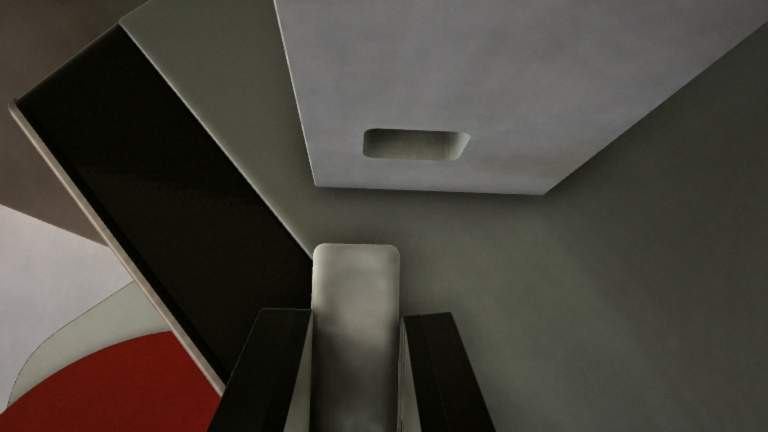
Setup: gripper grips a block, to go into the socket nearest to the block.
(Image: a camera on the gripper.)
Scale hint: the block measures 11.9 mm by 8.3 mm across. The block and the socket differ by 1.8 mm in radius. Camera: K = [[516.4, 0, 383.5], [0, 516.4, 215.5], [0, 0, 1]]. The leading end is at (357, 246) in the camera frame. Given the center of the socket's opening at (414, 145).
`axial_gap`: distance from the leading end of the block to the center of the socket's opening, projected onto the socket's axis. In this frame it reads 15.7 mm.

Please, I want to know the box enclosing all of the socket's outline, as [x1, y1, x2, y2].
[362, 127, 473, 161]
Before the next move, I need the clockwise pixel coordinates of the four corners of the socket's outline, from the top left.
(364, 127), (473, 132), (456, 161), (362, 157)
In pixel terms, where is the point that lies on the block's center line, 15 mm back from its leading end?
(354, 353)
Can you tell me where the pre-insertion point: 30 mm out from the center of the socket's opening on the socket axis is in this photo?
(412, 349)
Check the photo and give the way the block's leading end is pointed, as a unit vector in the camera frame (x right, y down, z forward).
[0.02, -0.99, 0.16]
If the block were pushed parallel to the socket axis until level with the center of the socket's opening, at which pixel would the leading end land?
(360, 143)
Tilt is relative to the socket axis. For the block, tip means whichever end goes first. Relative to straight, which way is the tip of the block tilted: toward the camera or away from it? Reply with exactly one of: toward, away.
toward
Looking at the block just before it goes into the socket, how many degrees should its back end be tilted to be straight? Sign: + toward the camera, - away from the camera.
+5°
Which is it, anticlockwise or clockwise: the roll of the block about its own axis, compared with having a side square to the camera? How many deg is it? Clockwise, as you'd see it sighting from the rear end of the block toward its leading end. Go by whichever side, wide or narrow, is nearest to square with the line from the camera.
0°
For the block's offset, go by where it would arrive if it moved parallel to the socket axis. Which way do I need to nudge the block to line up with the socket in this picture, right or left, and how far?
Right, 8.2 mm
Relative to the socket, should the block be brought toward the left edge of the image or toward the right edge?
It should be brought toward the right edge.
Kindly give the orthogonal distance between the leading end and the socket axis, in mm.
8.2 mm
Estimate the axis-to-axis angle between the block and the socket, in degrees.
5°
